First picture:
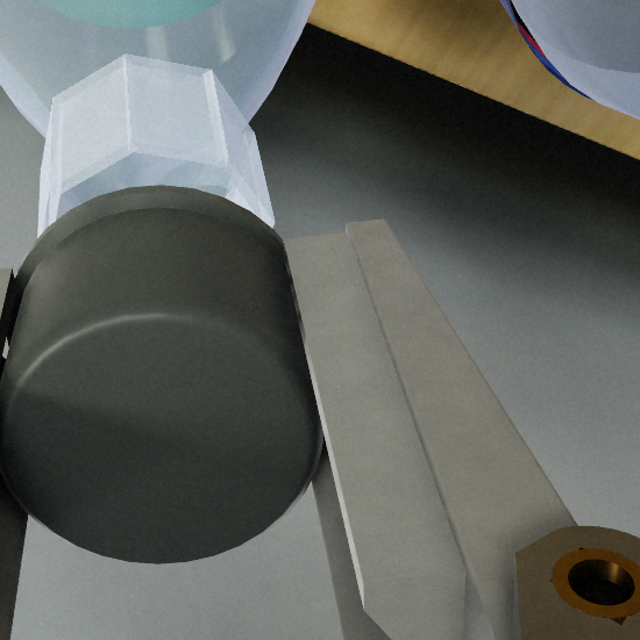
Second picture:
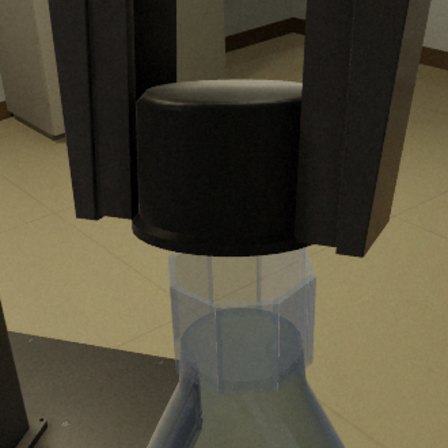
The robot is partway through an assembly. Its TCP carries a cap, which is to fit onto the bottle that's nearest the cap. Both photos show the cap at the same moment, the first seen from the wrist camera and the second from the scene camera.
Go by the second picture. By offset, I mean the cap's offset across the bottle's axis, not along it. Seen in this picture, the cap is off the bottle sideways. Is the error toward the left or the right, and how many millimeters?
Toward the left, 1.9 mm

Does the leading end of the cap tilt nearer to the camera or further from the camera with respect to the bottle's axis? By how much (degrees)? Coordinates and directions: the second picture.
12.1° nearer

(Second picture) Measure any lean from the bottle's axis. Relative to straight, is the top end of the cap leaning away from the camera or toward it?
It leans 12.1 degrees away from the camera.

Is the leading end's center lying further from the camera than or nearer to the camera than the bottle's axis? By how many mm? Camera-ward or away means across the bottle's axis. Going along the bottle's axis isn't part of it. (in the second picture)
3.7 mm nearer

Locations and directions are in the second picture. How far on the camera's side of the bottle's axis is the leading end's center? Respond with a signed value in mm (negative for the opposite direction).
3.7

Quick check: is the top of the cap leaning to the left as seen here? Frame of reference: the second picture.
No.

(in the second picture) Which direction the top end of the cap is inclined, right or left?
It is inclined to the right.
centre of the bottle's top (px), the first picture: (155,243)
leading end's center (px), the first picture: (160,326)
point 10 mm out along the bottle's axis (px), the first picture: (159,293)
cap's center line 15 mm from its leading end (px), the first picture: (159,393)
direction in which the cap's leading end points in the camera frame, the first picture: [-0.02, -0.51, 0.86]
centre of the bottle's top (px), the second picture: (240,265)
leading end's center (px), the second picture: (229,225)
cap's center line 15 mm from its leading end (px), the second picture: (230,148)
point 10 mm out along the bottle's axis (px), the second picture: (238,222)
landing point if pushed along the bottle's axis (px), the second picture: (231,275)
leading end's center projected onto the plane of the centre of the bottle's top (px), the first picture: (156,268)
